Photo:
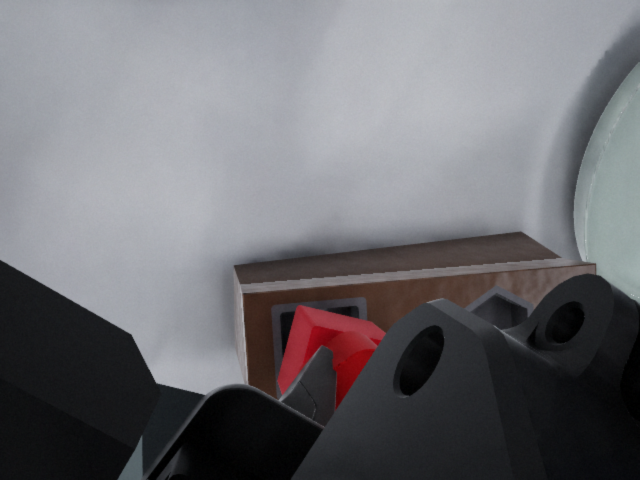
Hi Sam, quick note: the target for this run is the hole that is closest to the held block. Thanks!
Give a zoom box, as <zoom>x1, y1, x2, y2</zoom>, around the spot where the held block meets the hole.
<zoom>210, 260, 390, 440</zoom>
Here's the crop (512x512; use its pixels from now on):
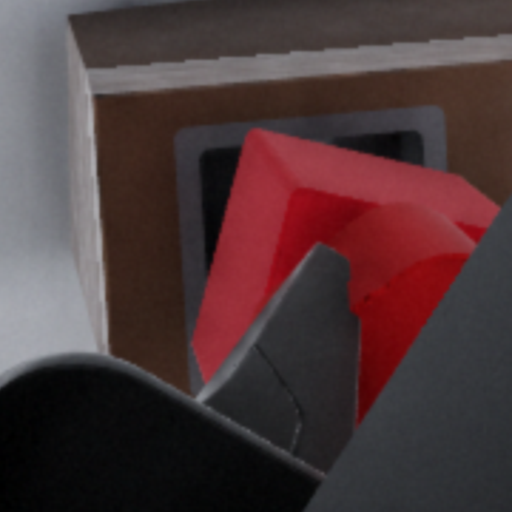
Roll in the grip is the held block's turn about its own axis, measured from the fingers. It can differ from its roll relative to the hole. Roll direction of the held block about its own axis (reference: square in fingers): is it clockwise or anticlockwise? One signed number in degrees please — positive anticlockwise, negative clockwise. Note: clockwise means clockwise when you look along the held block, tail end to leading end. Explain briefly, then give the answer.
Across its leading end, its midline runs from (299, 373) to (358, 151)
Square in the fingers, that would run from (266, 360) to (390, 164)
So it's rolled about 18° anticlockwise
Answer: +18
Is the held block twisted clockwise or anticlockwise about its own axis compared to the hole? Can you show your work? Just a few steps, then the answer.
Across its leading end, its midline runs from (299, 373) to (358, 151)
Matched to the hole, that would run from (335, 374) to (322, 149)
So it's rolled about 18° clockwise
Answer: Clockwise
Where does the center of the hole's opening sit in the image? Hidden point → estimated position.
(318, 251)
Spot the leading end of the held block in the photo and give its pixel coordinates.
(328, 262)
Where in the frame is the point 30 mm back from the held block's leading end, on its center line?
(378, 330)
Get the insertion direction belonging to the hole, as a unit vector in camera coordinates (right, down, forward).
[-0.17, -0.06, 0.98]
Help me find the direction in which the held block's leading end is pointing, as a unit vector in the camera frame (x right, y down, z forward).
[-0.18, -0.07, 0.98]
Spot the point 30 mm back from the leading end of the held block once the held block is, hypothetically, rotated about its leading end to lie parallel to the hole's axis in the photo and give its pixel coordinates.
(377, 329)
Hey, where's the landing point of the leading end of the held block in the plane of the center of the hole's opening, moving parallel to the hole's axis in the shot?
(318, 247)
